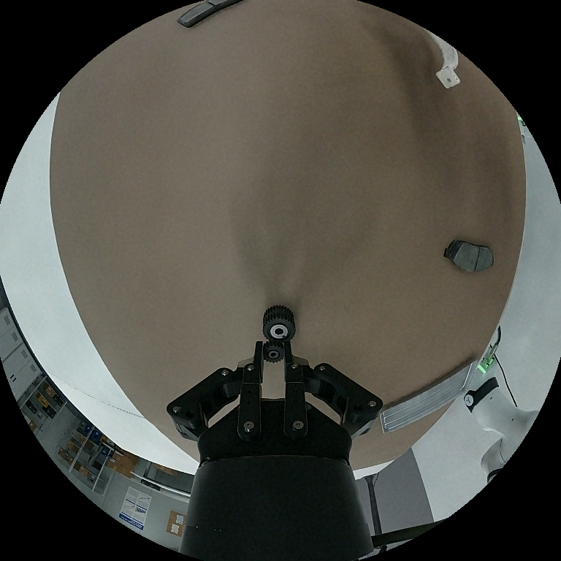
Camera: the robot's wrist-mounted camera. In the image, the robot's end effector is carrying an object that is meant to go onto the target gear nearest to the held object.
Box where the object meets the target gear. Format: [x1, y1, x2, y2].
[230, 300, 330, 400]
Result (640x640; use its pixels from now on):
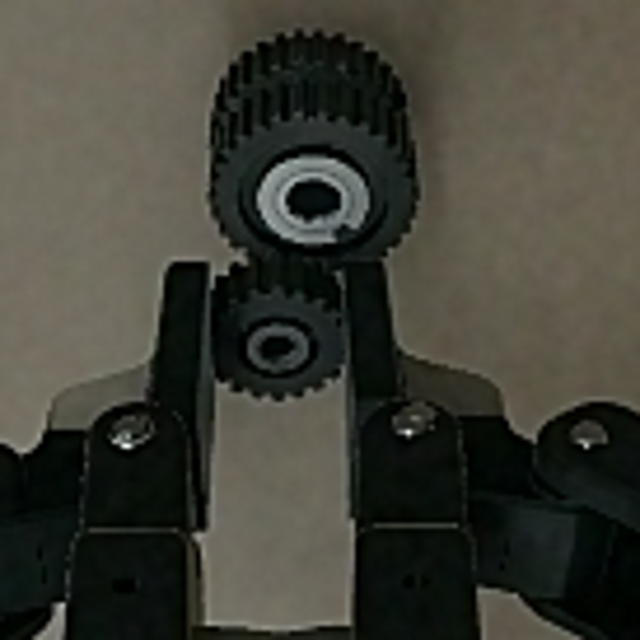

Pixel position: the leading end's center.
[275, 308]

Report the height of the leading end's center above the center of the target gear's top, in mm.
10.1 mm

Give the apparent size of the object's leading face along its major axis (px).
147 px

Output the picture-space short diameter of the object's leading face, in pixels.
114 px

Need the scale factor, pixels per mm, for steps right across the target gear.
6.5

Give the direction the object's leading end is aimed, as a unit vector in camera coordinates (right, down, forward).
[-0.07, -0.31, 0.95]

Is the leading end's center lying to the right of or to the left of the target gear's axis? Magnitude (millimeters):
Left, 5.0 mm

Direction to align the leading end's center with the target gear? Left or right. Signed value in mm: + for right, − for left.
5.0

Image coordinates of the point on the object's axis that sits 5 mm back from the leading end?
[276, 329]

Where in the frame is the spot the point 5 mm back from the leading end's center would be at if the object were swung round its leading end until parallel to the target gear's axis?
[274, 330]

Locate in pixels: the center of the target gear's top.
[313, 201]

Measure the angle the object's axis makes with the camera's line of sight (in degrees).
38°

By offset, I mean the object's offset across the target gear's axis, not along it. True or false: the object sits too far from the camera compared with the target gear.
True

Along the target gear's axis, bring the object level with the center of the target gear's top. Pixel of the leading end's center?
[278, 267]
